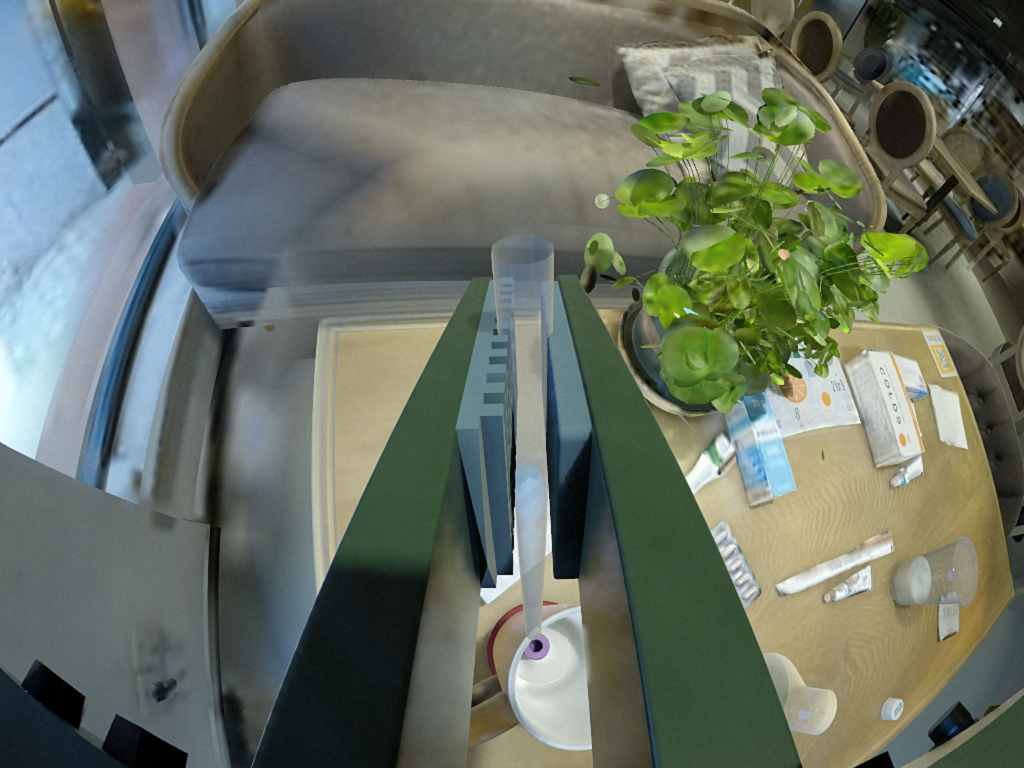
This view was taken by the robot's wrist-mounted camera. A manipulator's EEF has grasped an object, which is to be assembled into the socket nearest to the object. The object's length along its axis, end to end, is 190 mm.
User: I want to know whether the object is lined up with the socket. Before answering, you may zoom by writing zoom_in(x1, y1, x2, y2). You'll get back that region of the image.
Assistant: zoom_in(500, 570, 600, 670)
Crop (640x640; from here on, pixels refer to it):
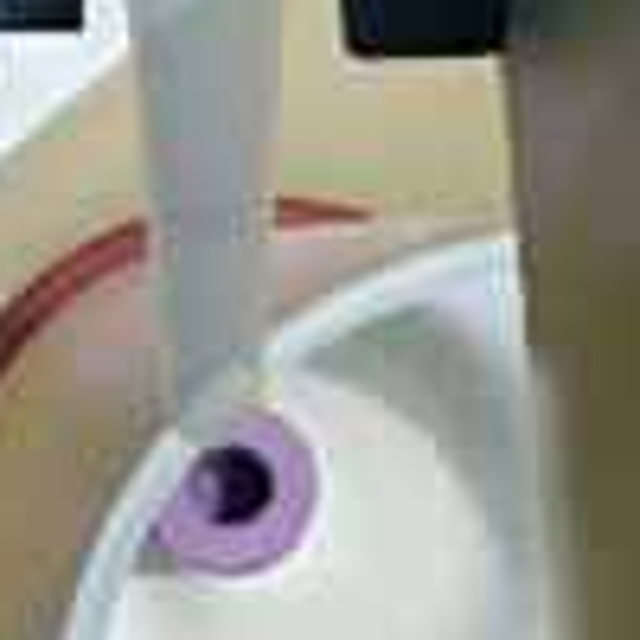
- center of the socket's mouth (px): (229, 484)
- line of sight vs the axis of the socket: 3.2°
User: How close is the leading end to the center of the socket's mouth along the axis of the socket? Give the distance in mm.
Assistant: Hard to tell from nearly end-on: about 82 to 116 mm. A side view would help.
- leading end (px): (214, 403)
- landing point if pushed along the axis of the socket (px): (230, 483)
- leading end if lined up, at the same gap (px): (212, 405)
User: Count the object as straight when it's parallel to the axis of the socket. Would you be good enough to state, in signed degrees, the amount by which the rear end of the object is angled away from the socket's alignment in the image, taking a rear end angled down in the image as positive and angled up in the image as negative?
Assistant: -7.1°
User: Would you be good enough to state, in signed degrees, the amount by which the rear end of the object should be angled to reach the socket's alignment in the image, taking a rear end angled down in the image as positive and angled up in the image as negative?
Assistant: +7.1°
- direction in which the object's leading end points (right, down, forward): [0.05, 0.69, 0.72]
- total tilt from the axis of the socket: 7.2°
